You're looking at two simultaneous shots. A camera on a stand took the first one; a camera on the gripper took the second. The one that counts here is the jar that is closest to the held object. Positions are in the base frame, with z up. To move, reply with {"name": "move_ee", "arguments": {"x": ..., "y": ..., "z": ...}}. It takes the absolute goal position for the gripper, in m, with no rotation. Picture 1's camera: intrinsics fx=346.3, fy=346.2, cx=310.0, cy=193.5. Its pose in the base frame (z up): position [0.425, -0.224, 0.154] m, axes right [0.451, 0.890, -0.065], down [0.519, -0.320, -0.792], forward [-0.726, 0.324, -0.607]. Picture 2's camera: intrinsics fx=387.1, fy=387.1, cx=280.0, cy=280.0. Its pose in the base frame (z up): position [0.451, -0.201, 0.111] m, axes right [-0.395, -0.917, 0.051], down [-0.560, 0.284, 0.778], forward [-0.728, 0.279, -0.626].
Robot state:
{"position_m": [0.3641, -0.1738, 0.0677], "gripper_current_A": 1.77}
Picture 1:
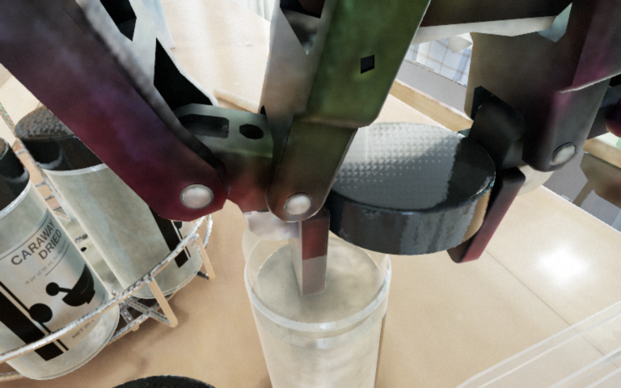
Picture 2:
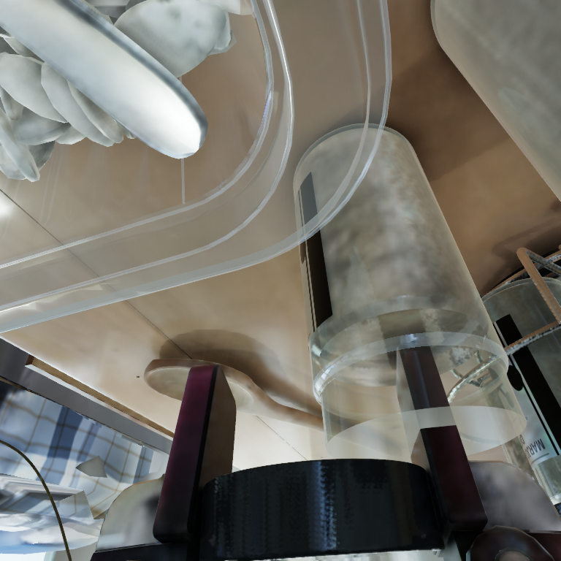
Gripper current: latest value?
1.77 A
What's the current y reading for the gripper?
-0.1738
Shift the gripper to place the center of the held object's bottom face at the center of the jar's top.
{"name": "move_ee", "arguments": {"x": 0.3598, "y": -0.1964, "z": 0.0622}}
